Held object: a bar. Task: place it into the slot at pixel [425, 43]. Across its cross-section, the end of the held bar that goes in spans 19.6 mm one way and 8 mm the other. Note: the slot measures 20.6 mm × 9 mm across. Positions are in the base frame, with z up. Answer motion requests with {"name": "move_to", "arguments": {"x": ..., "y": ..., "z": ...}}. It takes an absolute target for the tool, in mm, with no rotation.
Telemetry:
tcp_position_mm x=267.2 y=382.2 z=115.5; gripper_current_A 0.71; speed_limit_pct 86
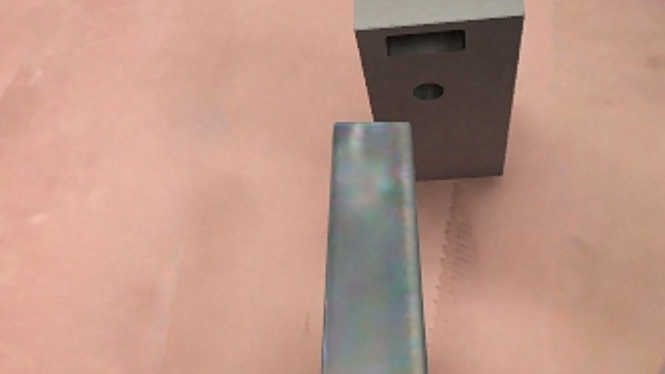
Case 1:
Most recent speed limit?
86%
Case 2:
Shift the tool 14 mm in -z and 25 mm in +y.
{"name": "move_to", "arguments": {"x": 267.2, "y": 407.2, "z": 101.5}}
